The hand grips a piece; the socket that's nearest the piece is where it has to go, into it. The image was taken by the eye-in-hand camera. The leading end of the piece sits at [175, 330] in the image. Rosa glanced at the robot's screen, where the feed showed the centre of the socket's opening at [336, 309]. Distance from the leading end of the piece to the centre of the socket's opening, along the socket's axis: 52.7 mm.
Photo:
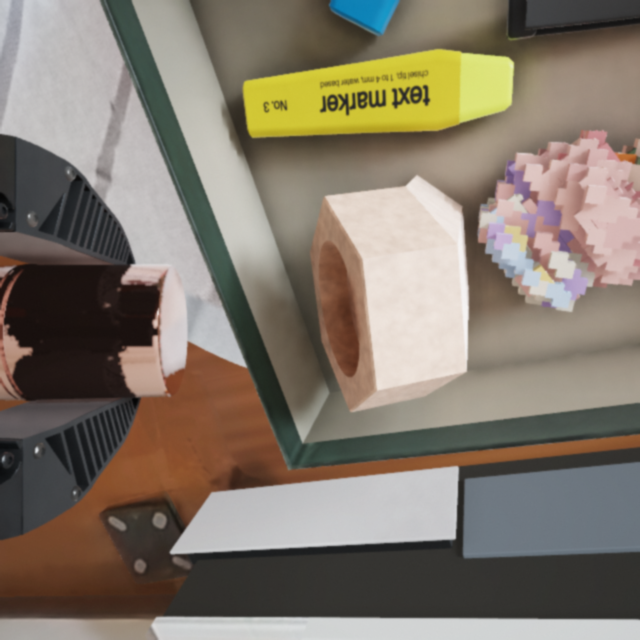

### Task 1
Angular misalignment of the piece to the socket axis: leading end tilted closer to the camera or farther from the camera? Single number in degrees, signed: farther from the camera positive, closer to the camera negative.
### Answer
-8
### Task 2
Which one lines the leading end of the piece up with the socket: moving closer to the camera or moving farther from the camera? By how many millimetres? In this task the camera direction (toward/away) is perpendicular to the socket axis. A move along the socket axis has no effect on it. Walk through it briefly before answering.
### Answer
Leading end at [175, 330], socket at [336, 309]
Gap along the axis ≈ 52.7 mm
Pushed straight in, it lands at [330, 304]
Its miss has a component of 5.4 px farther from the camera
Scale that way ≈ 0.69 px/mm
Offset = 5.4 / 0.69 = 7.8 mm
So: 7.8 mm closer
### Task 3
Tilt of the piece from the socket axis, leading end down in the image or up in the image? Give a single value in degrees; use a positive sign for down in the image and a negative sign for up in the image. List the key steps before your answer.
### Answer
Leading end at [175, 330]
50 mm back along its center line: [16, 332]
If it were straight, that would be at [8, 358]
The difference has a component of 25.2 px up in the image
At about 3.2 px/mm, that's 25.2 / 3.2 = 7.9 mm
Its tail end leans asin(7.9 / 50) = 9° that way, so its leading end points down in the image
So: 9
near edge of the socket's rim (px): [355, 306]
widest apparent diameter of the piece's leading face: 131 px
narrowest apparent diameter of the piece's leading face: 29 px
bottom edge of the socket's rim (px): [348, 377]
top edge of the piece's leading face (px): [174, 264]
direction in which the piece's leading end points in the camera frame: [1.00, -0.01, 0.07]
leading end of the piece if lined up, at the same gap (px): [174, 337]
